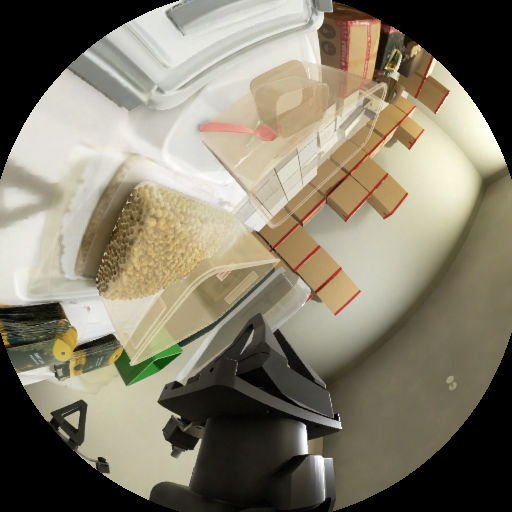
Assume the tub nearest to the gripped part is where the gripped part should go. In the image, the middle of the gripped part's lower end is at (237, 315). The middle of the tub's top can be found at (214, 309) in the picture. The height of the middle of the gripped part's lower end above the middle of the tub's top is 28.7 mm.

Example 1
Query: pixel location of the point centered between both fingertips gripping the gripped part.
(264, 324)

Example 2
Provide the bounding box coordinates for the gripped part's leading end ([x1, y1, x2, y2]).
[162, 265, 302, 392]

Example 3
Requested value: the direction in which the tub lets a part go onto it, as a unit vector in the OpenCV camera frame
[-0.65, -0.73, 0.23]

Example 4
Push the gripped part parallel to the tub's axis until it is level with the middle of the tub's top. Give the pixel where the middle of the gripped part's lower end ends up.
(226, 301)

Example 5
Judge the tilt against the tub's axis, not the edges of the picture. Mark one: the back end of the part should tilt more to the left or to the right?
left

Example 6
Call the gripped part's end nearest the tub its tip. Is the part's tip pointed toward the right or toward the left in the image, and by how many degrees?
Toward the left, 5°

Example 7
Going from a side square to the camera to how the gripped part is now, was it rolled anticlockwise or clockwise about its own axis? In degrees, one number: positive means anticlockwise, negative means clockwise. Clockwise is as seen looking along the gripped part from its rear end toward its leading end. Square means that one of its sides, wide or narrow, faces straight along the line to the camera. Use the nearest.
19

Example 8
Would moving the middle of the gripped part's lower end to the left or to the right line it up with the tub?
Left

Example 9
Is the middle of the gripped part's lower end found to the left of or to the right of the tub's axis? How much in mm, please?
Right, 23.6 mm

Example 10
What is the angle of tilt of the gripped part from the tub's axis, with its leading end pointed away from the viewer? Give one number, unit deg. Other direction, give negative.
-9

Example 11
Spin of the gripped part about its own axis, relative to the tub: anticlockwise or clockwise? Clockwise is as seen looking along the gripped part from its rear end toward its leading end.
Clockwise
